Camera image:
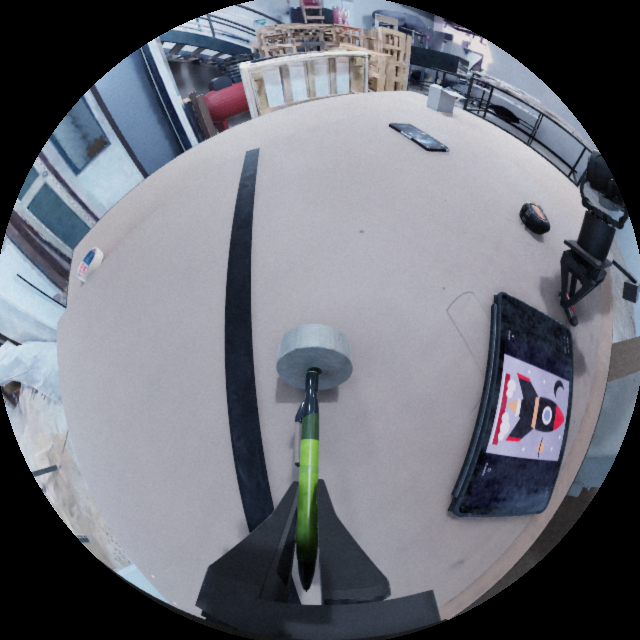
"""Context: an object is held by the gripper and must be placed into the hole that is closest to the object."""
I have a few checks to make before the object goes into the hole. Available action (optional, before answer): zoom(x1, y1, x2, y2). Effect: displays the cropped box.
zoom(260, 320, 360, 420)
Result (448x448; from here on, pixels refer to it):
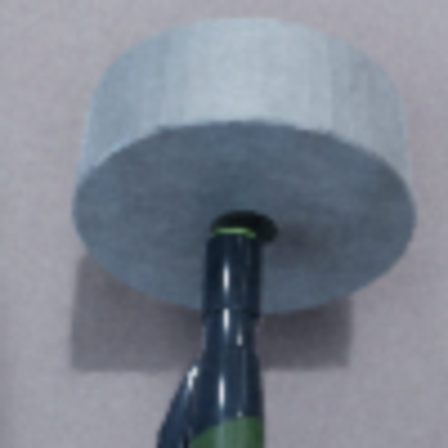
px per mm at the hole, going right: 6.1
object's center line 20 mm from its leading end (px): (230, 345)
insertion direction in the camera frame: [0.01, -0.68, 0.74]
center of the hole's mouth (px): (243, 230)
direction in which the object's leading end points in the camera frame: [0.01, -0.69, 0.72]
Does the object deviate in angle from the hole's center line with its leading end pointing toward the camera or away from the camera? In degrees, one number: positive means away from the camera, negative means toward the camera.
-1
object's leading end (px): (234, 237)
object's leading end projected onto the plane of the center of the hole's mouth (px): (234, 237)
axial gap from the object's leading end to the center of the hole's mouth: 0.1 mm
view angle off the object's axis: 57°
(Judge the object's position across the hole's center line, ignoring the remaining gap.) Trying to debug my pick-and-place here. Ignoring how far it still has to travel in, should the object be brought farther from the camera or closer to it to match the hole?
Closer
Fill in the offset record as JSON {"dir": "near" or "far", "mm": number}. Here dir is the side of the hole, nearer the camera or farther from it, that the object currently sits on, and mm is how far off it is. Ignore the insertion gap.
{"dir": "far", "mm": 2.0}
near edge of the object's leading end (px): (234, 224)
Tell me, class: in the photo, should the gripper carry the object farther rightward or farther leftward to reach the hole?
It should carry it farther rightward.
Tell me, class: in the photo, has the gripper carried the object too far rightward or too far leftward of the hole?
It has carried it too far leftward.
